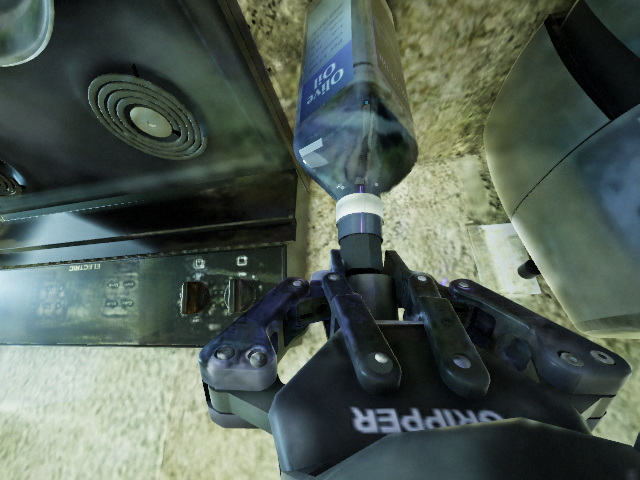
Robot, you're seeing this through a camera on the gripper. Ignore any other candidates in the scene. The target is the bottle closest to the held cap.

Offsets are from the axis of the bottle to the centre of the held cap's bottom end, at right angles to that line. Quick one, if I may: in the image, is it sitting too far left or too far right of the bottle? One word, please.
right
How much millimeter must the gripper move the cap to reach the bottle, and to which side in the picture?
3.2 mm to the left
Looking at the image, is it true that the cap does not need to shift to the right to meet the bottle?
Yes
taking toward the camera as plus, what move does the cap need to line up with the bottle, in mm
+3.4 mm
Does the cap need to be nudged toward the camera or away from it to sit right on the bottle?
Toward it
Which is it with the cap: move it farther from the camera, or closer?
Move it closer to the camera, 3.4 mm.
